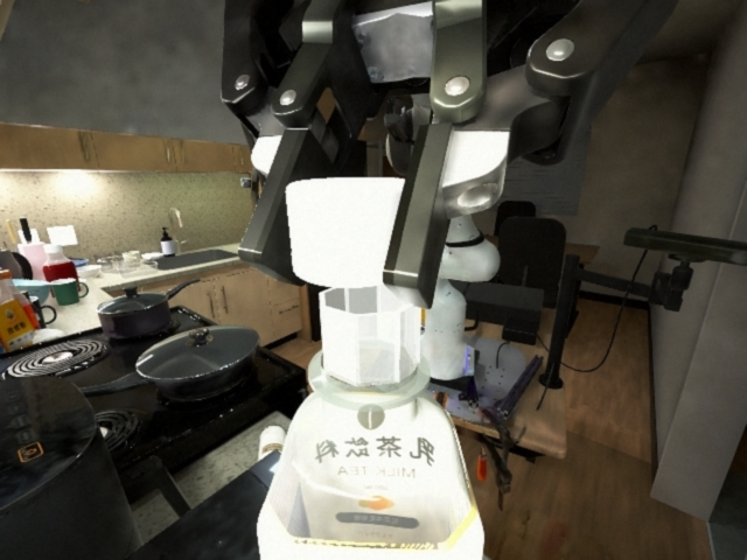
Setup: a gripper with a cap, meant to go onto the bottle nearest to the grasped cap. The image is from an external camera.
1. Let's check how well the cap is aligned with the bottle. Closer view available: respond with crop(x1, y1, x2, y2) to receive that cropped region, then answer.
crop(240, 120, 470, 350)
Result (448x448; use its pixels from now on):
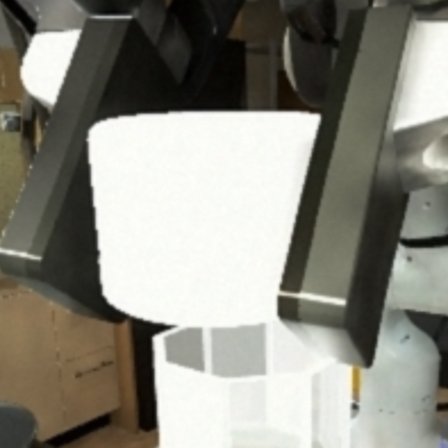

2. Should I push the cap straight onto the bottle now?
Not yet. Tilt the cap's tail end 7 degrees away from the camera, pivoting on its bottom. Move the cap 3.5 mm right and 6.5 mm towards the camera. Then guide it straight on.
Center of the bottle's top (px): (249, 342)
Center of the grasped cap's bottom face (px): (221, 285)
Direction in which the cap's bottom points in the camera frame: [0.03, 0.91, 0.41]
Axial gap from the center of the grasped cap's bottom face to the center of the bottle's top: 6.1 mm
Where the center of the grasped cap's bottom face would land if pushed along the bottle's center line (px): (223, 326)
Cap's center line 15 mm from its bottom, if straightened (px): (218, 173)
